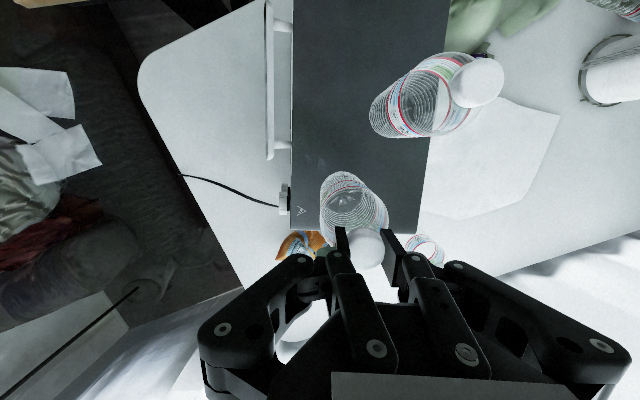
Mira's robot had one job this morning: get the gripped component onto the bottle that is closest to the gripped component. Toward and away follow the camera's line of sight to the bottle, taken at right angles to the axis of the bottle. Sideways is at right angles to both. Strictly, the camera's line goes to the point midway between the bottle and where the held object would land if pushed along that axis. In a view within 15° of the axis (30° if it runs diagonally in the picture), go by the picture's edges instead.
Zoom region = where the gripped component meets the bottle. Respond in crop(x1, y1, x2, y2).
crop(300, 180, 400, 280)
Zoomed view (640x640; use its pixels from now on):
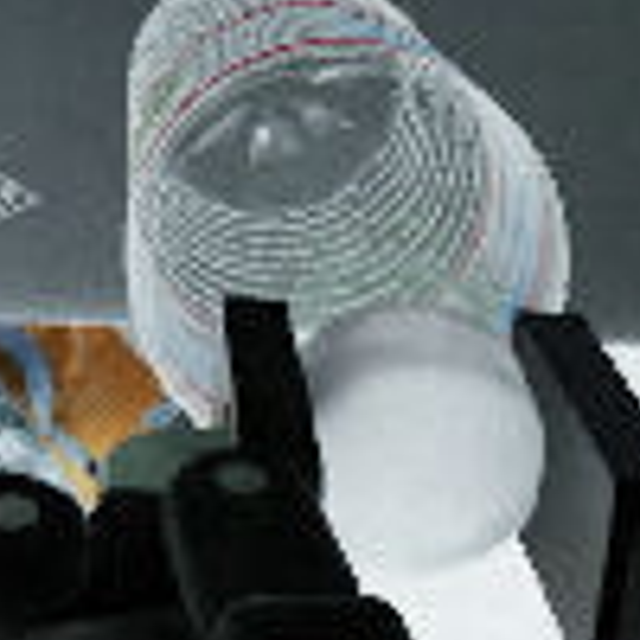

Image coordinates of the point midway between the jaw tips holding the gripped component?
[390, 378]

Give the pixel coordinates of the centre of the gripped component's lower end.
[399, 412]

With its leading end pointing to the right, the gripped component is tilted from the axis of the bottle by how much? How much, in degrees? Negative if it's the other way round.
+3

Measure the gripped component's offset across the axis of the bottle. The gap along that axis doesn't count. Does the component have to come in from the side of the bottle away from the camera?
No

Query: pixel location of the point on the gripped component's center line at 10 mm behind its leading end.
[414, 469]

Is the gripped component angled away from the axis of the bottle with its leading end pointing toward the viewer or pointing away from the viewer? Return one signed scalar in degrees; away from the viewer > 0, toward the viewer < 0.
-9

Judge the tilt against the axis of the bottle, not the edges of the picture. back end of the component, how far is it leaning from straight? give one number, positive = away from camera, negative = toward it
+9°

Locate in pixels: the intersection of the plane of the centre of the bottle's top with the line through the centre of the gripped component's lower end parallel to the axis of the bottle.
[371, 340]

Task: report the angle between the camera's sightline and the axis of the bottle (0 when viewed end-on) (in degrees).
24°

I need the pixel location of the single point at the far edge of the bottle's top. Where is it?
[423, 465]

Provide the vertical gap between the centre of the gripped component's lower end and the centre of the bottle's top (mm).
20.4 mm
